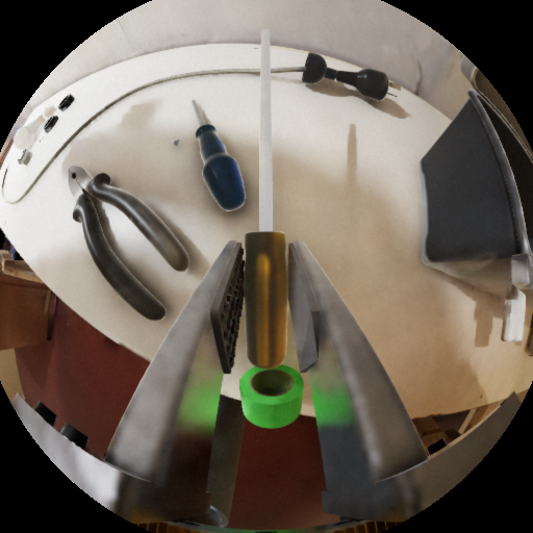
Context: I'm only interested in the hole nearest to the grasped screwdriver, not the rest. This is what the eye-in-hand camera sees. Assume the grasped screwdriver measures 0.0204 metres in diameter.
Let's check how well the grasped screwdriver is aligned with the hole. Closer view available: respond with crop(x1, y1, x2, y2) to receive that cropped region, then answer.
crop(190, 190, 390, 390)
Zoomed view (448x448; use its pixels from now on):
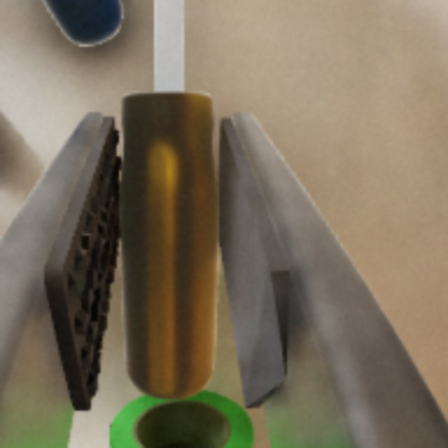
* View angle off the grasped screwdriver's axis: 55 degrees
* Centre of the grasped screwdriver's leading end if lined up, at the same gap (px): (180, 396)

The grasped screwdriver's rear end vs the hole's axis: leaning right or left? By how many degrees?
Right, 1 degree

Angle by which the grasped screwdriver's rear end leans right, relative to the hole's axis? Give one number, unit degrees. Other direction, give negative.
+1

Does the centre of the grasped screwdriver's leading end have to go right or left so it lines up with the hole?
Right

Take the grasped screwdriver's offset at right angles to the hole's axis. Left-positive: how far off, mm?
2.3 mm

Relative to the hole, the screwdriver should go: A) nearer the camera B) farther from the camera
A

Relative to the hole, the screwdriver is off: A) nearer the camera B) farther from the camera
B
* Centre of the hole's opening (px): (181, 428)
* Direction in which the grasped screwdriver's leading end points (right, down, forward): [0.01, 0.99, 0.13]
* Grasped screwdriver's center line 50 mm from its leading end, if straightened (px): (162, 169)
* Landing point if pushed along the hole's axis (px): (171, 415)

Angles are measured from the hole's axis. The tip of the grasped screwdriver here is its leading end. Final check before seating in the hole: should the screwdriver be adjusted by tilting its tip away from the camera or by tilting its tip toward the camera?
It should be adjusted by tilting its tip 2° away from the camera.
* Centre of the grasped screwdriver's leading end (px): (169, 383)
